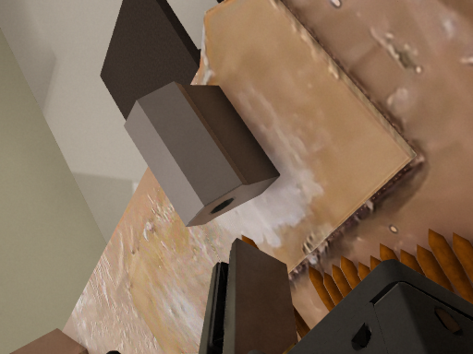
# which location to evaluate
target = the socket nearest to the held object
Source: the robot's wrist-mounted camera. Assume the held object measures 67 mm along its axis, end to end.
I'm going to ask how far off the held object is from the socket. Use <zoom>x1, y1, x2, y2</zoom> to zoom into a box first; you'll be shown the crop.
<zoom>170, 150, 270, 250</zoom>
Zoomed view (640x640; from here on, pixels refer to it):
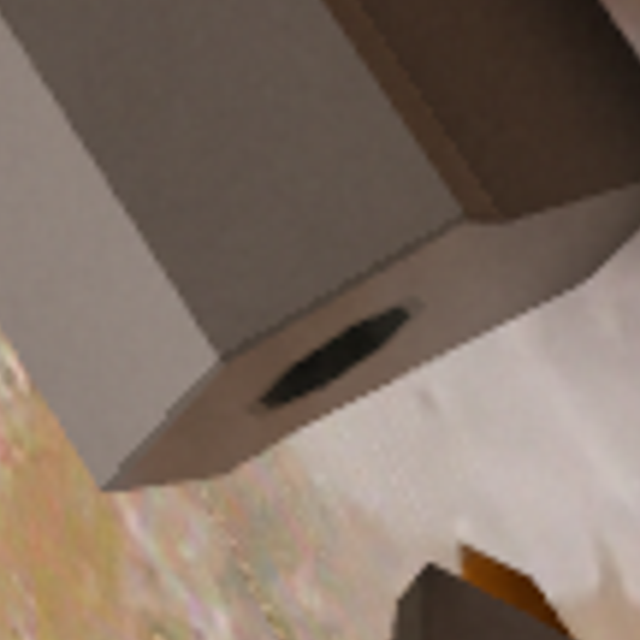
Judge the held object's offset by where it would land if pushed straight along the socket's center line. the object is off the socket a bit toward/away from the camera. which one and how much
away, 3.3 mm
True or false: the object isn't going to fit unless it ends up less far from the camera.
True
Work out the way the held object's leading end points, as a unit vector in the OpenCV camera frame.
[-0.53, -0.79, 0.32]
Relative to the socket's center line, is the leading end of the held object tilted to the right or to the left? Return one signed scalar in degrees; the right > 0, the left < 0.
0.0
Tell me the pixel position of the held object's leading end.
(458,541)
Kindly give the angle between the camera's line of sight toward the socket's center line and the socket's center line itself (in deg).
78.4°
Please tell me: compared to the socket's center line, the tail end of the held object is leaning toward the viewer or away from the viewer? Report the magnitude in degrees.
toward, 4.9°
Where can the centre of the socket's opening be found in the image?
(336,357)
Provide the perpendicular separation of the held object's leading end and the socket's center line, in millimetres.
3.3 mm
